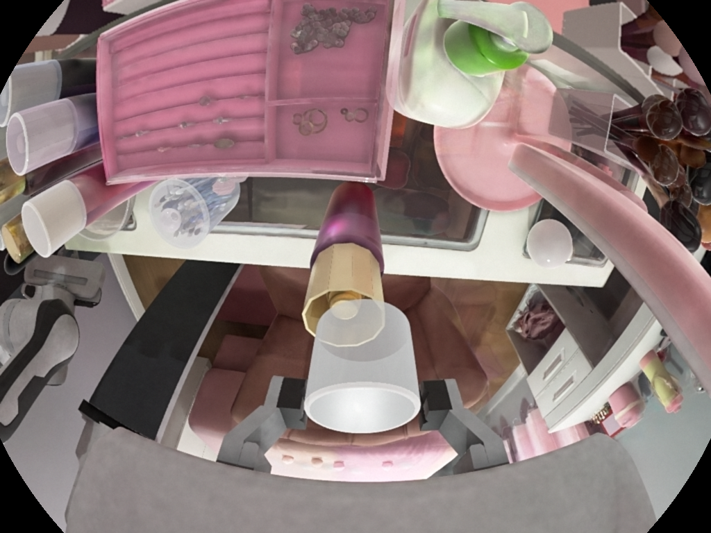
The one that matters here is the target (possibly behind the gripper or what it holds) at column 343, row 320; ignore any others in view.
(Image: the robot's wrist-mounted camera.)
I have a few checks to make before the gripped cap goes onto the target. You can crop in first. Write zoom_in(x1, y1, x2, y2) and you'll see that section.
zoom_in(260, 250, 480, 470)
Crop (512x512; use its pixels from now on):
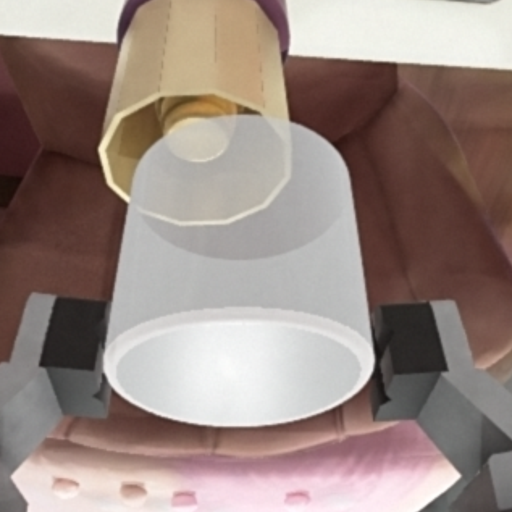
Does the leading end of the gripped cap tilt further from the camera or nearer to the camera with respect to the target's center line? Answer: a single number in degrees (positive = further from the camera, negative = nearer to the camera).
0
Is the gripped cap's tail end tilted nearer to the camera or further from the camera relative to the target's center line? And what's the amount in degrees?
0°
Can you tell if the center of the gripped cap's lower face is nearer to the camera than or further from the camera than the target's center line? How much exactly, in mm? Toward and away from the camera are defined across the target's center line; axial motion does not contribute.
6.7 mm further
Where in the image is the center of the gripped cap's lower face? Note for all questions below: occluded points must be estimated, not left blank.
(241, 195)
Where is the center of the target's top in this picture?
(195, 164)
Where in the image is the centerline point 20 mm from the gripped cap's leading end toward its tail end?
(241, 268)
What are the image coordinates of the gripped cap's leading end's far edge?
(238, 259)
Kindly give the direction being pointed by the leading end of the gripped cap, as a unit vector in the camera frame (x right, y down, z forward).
[0.02, -0.56, 0.83]
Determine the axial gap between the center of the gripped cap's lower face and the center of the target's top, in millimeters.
3.1
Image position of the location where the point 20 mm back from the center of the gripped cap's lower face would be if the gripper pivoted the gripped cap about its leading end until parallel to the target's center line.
(243, 267)
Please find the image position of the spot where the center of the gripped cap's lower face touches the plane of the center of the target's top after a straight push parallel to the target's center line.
(240, 185)
